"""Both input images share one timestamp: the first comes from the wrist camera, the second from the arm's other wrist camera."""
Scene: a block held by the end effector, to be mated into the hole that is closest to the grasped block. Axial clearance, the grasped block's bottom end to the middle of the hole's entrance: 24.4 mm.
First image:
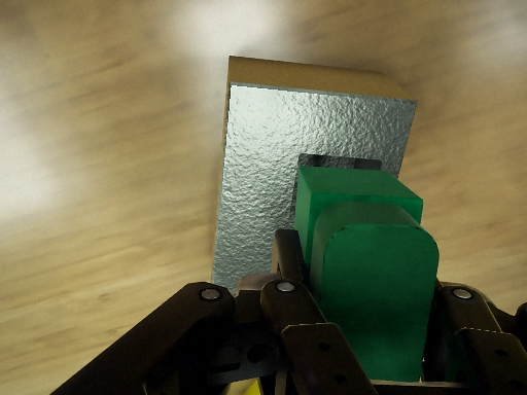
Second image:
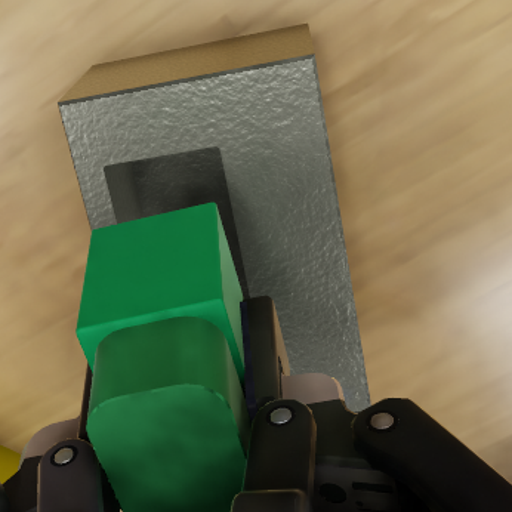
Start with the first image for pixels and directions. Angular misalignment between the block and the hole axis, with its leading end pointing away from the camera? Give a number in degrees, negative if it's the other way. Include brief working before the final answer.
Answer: If it were straight, the block would be seen about 35° from end-on
It's seen about 23° from end-on
Its back end leans 35 - 23 = 12° toward the camera, so its leading end points away from the camera
Answer: 12

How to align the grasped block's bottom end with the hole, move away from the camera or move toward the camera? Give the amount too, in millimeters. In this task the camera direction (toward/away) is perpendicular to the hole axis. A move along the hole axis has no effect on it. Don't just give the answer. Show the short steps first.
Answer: The first image: leading end at (334, 253), hole at (326, 229)
The second image: leading end at (186, 315), hole at (184, 263)
Let g be the gap along the axis, d the offset away from the first image's camera, and s the offset to the right in the first image
s ≈ 0.0 mm
In the first image it looks 9.1 mm out along the axis: 0.53 g + 0.85 d = 9.1
In the second image it looks 13.1 mm out along the axis: 0.43 g - 0.58 d + 0.69 s = 13.1
Solving: g = 24.4 mm, d = -4.5 mm
Answer: away, 4.5 mm

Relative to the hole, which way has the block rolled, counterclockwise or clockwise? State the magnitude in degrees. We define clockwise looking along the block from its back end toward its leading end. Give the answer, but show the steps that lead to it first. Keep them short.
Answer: Across its leading end, its midline runs from (292, 251) to (377, 255)
Matched to the hole, that would run from (292, 249) to (377, 257)
So it's rolled about 3° counterclockwise
Answer: counterclockwise, 3°

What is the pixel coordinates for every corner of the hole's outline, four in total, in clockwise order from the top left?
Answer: (299, 152), (382, 160), (350, 295), (277, 291)

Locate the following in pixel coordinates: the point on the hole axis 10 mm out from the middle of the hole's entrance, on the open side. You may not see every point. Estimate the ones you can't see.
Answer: (331, 242)

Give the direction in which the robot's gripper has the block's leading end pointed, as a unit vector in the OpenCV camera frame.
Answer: [-0.02, -0.26, 0.97]

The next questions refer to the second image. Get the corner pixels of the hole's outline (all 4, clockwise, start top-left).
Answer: (102, 166), (219, 145), (261, 354), (153, 368)

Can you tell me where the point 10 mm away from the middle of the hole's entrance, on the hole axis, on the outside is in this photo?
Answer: (180, 278)

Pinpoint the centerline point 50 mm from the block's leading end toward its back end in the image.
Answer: (187, 467)

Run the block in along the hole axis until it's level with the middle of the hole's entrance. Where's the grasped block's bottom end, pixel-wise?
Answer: (194, 274)

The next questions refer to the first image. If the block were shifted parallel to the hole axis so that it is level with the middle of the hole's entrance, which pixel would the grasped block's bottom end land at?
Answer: (323, 220)
